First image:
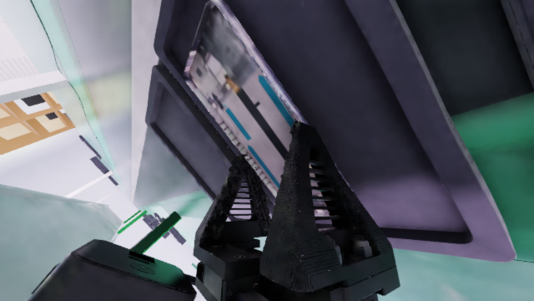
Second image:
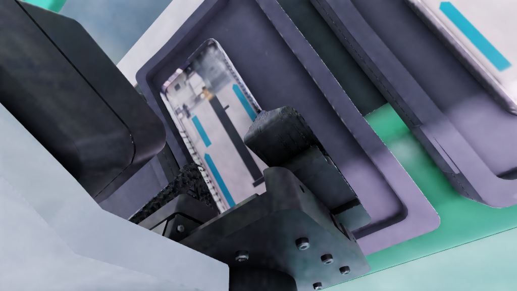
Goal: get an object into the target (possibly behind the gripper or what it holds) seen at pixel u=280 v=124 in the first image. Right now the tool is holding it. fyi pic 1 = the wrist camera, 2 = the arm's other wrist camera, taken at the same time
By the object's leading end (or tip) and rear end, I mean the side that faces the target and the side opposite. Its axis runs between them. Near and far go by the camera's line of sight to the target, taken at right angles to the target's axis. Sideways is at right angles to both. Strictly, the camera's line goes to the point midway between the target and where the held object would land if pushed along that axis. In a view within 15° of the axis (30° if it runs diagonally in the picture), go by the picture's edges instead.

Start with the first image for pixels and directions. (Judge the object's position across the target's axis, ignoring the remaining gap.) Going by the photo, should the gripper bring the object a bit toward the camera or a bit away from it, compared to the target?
A bit toward the camera, 15.0 mm.
